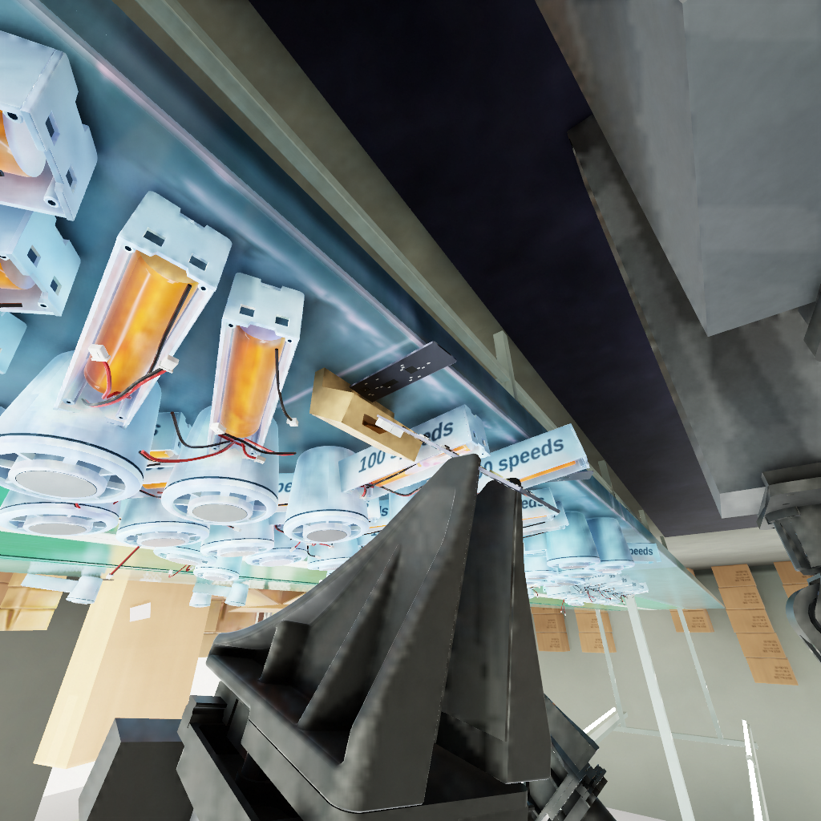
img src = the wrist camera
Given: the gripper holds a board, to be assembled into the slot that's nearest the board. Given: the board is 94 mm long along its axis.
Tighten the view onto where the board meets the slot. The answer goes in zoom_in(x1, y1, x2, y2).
zoom_in(310, 320, 500, 510)
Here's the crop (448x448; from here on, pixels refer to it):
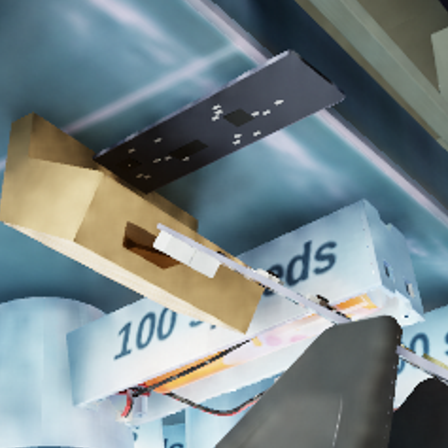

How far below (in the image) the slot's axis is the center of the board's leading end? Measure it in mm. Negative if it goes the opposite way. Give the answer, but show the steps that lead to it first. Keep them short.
Leading end at (188, 252), slot at (155, 250)
Gap along the axis ≈ 7.9 mm
Pushed straight in, it lands at (162, 245)
Its miss has a component of 6.3 px toward the top of the picture
Scale that way ≈ 4.72 px/mm
Offset = 6.3 / 4.72 = 1.3 mm
Answer: -1.3

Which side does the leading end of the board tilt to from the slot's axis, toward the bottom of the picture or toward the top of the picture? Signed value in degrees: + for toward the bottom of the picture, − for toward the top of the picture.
-7

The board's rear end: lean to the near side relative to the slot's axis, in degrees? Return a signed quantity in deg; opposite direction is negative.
17
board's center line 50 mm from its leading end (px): (326, 327)
